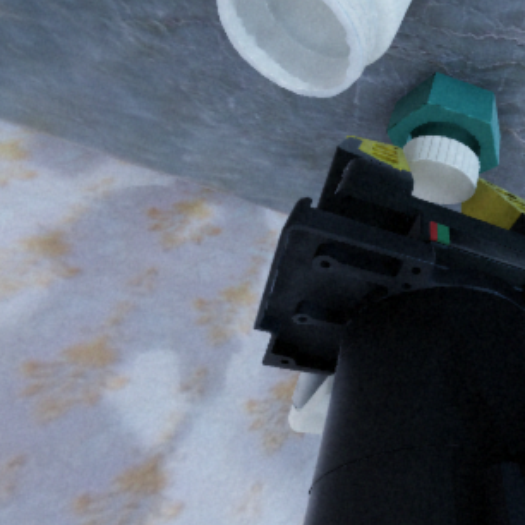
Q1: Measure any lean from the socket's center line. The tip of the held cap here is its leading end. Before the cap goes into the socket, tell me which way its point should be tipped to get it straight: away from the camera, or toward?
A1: Away
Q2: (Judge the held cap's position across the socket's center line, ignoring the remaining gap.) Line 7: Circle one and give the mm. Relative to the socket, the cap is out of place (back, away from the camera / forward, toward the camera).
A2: Forward, toward the camera, 6.9 mm
